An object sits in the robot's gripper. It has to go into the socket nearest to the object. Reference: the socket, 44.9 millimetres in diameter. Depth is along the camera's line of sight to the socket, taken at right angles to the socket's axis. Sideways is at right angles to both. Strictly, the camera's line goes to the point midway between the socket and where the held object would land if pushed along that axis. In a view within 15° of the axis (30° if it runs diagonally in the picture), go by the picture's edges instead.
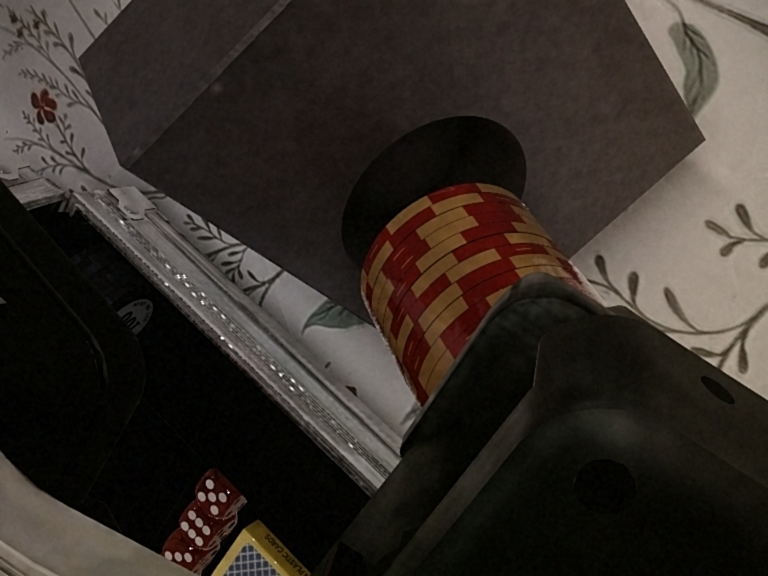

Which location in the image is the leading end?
(448, 262)
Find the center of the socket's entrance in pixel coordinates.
(436, 206)
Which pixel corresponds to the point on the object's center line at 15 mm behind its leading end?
(478, 307)
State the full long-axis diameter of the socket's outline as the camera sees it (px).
207 px
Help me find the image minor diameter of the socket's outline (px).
141 px
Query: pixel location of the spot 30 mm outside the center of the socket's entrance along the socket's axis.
(504, 294)
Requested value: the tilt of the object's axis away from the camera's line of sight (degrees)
46°
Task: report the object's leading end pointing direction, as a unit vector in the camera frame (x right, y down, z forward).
[-0.35, -0.62, 0.70]
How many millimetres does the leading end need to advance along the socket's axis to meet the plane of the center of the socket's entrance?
13.3 mm
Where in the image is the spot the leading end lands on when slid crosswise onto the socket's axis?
(464, 242)
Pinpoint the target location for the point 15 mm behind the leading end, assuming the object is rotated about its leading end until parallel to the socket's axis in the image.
(482, 308)
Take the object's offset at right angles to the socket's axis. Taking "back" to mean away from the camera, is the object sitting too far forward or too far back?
too far back
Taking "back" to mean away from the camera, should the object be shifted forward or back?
forward
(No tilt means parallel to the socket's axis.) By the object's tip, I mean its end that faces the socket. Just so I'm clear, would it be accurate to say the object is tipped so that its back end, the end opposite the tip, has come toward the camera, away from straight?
Yes
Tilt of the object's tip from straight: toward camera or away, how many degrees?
Away, 4°
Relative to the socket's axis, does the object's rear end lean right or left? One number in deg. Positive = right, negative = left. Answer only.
-2
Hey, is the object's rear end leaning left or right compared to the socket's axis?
Left
